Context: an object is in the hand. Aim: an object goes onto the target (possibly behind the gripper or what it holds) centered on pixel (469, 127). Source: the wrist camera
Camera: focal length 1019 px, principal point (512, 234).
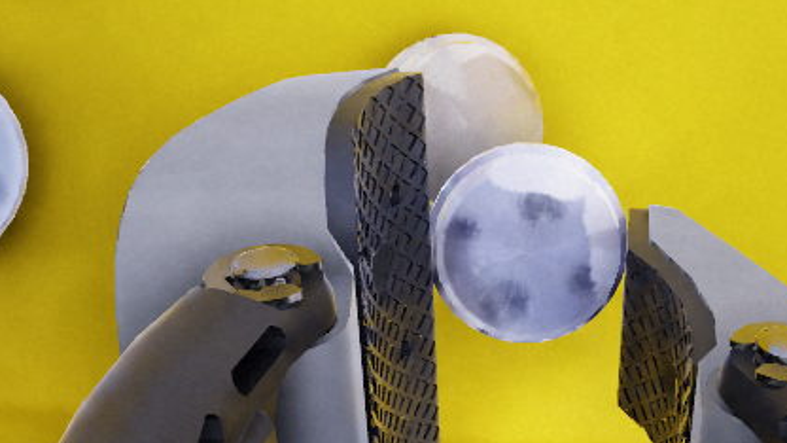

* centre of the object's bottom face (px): (526, 240)
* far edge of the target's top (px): (543, 144)
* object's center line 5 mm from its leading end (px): (527, 250)
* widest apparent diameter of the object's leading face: 199 px
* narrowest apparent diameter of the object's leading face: 192 px
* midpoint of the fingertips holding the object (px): (527, 249)
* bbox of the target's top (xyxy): [388, 42, 544, 210]
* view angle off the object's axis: 13.9 degrees
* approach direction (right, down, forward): [-0.40, -0.13, 0.91]
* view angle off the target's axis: 21.0 degrees
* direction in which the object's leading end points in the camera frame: [-0.02, -0.23, 0.97]
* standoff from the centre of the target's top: 13.1 mm
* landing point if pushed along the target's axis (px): (488, 228)
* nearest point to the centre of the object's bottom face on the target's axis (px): (505, 130)
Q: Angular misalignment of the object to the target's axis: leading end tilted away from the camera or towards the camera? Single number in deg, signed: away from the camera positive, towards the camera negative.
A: 20.2
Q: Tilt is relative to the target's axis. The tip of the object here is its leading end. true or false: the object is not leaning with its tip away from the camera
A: false
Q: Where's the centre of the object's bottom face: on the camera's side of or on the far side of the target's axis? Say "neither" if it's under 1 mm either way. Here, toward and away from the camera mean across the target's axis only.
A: far side
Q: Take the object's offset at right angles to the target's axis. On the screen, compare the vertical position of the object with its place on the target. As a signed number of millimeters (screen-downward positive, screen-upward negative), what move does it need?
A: -13.3 mm
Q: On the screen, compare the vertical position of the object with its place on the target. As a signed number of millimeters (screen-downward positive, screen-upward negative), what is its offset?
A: +13.3 mm
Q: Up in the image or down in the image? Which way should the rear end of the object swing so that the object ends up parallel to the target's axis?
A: up
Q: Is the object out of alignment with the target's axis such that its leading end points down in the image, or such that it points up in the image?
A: up
